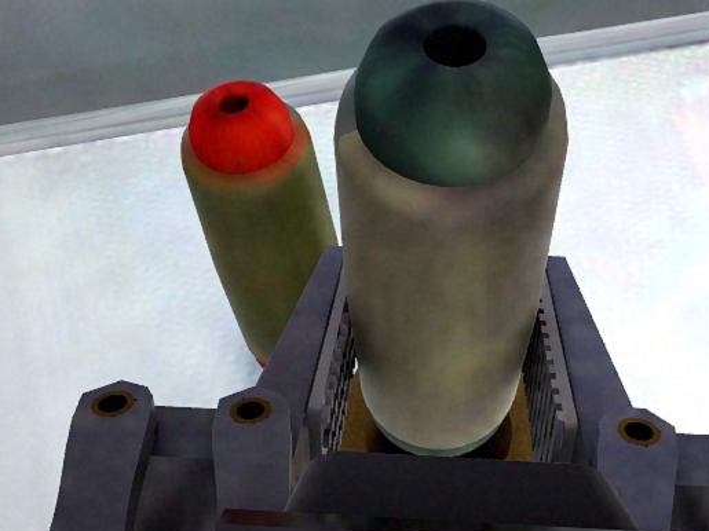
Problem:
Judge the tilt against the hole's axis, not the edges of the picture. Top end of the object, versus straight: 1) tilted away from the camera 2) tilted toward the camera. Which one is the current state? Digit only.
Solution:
2
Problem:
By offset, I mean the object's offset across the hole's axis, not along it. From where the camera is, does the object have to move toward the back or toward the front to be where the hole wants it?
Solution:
front
